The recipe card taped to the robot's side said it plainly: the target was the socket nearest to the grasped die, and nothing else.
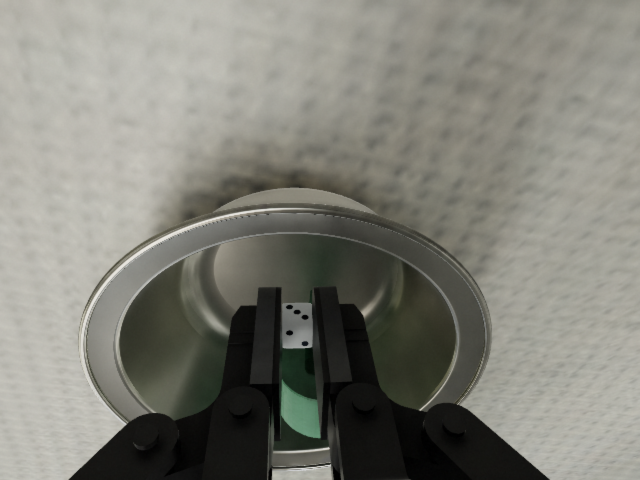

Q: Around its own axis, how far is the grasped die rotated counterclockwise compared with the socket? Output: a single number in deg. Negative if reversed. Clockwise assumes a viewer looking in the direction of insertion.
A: 0
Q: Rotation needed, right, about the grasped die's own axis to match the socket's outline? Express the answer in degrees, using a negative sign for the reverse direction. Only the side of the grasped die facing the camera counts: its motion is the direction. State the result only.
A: 0
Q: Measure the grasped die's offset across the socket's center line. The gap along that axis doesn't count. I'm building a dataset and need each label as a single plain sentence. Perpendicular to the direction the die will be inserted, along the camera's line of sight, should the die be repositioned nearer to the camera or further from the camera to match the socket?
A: It should be repositioned further from the camera.
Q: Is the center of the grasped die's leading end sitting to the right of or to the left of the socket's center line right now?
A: left
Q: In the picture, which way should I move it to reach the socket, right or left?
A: right
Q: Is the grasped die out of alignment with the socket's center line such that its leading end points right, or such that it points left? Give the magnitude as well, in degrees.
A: 0°
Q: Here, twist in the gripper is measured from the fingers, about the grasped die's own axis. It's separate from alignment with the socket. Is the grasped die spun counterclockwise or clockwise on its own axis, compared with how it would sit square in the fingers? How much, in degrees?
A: 1° clockwise
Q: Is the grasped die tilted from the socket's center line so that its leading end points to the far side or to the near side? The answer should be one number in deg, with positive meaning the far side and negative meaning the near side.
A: -4
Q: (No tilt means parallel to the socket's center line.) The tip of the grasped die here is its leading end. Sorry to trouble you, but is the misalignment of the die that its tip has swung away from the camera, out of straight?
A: No
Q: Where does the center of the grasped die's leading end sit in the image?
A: [297, 338]
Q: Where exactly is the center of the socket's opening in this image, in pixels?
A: [322, 359]
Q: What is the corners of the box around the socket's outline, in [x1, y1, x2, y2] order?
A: [304, 344, 342, 374]
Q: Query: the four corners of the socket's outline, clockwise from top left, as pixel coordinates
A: [304, 345], [339, 344], [342, 374], [305, 374]
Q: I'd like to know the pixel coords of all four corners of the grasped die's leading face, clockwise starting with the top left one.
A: [280, 326], [313, 325], [314, 350], [279, 351]
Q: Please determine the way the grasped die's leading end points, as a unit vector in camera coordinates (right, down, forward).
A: [-0.03, 0.83, 0.55]
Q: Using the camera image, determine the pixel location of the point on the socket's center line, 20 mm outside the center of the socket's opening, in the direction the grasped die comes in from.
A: [324, 319]
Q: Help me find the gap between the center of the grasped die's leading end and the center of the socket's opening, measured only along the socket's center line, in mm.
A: 14.1
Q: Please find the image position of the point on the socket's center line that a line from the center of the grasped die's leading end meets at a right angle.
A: [324, 331]
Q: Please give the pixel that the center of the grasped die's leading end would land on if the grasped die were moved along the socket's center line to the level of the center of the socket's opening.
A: [297, 365]
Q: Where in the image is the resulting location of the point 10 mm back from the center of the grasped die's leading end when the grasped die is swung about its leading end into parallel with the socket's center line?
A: [296, 316]
